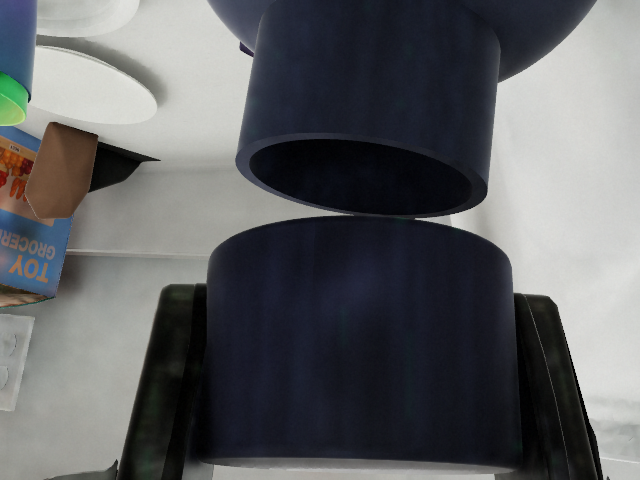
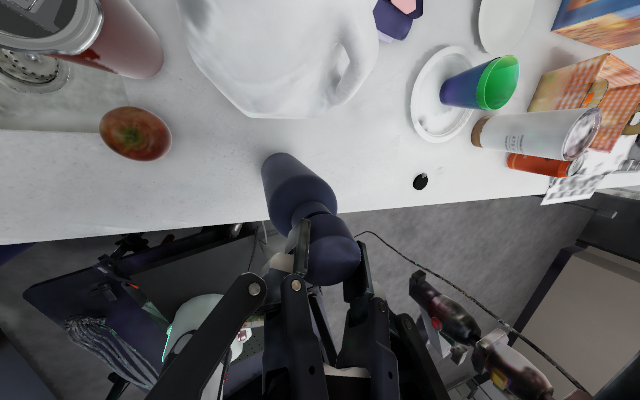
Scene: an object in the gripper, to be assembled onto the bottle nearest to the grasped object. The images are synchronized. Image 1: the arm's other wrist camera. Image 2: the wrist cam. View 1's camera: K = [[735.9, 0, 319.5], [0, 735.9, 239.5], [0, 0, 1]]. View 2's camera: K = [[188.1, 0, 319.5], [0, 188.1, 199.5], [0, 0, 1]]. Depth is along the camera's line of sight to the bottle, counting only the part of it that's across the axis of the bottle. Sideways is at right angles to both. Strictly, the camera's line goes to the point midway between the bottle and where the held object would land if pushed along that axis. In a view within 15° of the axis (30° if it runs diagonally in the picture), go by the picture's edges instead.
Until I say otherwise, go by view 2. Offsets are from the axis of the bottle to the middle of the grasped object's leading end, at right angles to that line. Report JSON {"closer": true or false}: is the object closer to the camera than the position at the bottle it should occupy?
{"closer": true}
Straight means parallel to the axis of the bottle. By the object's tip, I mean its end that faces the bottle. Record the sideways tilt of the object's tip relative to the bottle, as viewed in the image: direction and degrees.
Right, 9°
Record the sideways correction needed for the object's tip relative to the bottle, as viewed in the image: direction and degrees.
Left, 9°
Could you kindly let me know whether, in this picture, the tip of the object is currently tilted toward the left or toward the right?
The tip is tilted toward the right.
